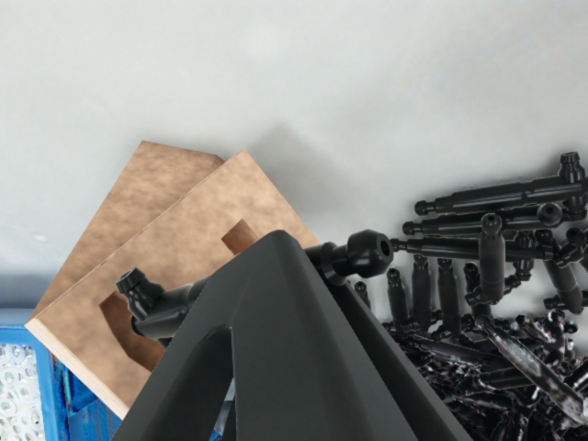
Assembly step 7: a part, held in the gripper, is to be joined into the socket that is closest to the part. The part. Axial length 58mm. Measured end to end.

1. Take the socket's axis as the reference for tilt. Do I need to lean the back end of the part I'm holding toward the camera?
Yes.
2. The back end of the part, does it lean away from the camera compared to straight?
Yes
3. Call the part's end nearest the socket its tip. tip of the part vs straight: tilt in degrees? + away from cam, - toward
-14°
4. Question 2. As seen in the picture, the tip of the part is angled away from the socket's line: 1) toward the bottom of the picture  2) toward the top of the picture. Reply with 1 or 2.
1
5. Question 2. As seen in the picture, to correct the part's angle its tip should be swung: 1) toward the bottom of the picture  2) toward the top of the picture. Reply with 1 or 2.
2
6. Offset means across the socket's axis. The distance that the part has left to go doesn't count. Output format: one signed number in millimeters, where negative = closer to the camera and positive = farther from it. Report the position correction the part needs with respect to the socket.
6
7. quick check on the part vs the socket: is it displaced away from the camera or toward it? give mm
toward the camera, 6 mm
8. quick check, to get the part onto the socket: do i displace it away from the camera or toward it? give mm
away from the camera, 6 mm
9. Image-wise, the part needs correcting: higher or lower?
Lower
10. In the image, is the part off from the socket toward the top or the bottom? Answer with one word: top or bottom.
top
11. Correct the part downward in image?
Yes
